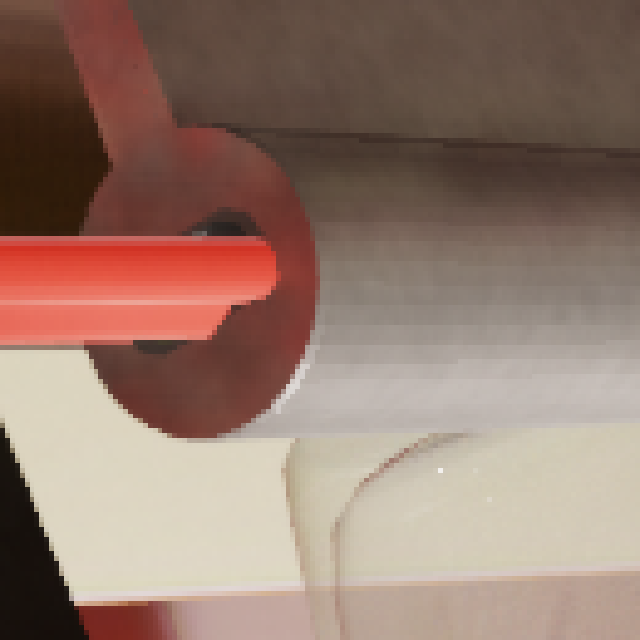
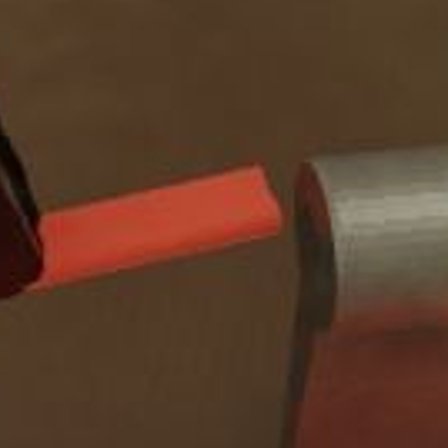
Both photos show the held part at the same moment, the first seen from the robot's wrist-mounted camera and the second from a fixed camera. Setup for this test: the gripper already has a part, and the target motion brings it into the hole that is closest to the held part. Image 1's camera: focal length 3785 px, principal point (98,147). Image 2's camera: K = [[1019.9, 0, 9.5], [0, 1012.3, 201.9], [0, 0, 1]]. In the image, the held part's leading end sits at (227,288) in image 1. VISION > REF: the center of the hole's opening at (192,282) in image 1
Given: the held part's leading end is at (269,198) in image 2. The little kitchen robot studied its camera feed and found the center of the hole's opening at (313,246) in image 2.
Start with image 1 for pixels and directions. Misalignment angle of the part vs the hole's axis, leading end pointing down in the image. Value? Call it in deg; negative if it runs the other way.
-1

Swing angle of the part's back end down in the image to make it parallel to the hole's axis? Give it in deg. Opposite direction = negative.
-1

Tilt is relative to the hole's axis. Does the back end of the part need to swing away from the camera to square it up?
No

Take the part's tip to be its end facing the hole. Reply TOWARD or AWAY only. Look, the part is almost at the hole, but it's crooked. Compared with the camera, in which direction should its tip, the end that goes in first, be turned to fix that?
AWAY

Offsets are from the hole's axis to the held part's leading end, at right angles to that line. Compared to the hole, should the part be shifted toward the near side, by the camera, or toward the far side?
Toward the far side, 4 mm.

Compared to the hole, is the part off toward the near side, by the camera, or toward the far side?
Toward the near side, 4 mm.
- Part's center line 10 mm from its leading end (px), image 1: (55,290)
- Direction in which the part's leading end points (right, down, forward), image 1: [0.74, 0.02, 0.67]
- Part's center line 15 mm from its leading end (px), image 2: (91,239)
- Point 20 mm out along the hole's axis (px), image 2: (69,269)
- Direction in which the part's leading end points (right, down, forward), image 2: [0.97, -0.22, -0.02]
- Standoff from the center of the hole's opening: 3 mm
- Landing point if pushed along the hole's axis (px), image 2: (306,195)
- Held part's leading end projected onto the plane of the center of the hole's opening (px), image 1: (269,289)

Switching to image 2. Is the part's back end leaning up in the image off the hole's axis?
No

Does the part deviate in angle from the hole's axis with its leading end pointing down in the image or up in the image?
Up
